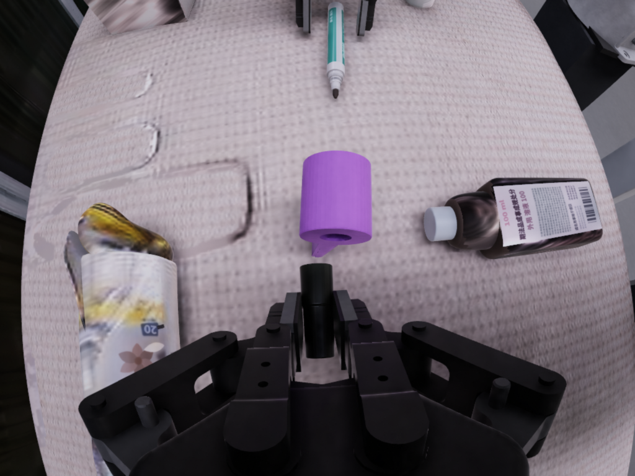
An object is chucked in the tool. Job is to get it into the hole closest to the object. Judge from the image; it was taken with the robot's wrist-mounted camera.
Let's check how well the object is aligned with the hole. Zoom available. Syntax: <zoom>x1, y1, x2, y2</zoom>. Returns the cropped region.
<zoom>220, 220, 420, 420</zoom>
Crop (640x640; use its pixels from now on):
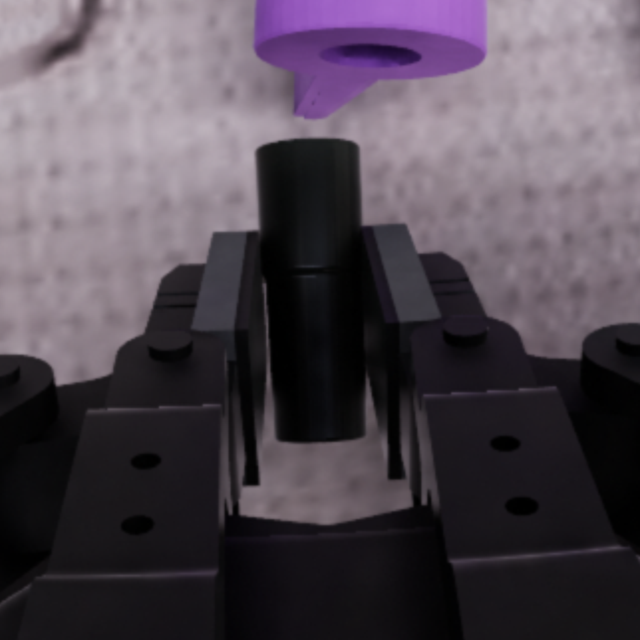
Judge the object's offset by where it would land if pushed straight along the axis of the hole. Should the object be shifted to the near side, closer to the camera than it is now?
No
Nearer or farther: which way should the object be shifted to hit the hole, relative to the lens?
Farther
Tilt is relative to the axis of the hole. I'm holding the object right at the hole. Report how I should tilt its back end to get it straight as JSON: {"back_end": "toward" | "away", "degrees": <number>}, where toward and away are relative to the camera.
{"back_end": "away", "degrees": 3.1}
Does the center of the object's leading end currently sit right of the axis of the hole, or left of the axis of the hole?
Left
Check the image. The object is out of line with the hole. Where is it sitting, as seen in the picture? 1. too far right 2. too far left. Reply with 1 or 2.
2
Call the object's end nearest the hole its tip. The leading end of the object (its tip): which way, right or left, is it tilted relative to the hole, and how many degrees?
Left, 4.9°
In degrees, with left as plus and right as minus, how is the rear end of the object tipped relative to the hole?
-4.9°
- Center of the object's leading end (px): (307, 148)
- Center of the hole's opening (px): (370, 56)
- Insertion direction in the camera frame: [0.04, -0.97, 0.22]
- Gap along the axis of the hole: 16.2 mm
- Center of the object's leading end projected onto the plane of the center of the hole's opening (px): (310, 44)
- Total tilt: 5.8°
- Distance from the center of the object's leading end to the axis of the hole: 11.8 mm
